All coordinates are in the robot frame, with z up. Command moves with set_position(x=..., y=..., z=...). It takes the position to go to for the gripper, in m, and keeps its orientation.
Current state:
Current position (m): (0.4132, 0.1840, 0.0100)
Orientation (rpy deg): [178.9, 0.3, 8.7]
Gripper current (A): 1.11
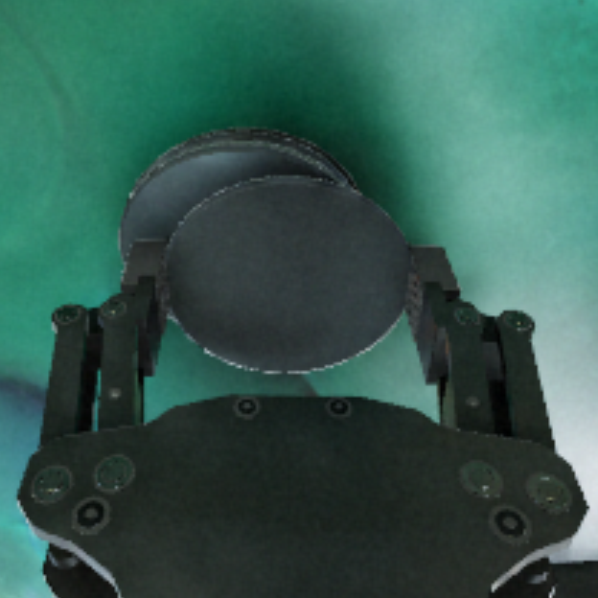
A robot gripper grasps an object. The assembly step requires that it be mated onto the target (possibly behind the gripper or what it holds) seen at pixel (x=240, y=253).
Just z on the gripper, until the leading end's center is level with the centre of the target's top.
set_position(x=0.4132, y=0.1840, z=0.0059)
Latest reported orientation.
[178.9, 0.3, 8.7]
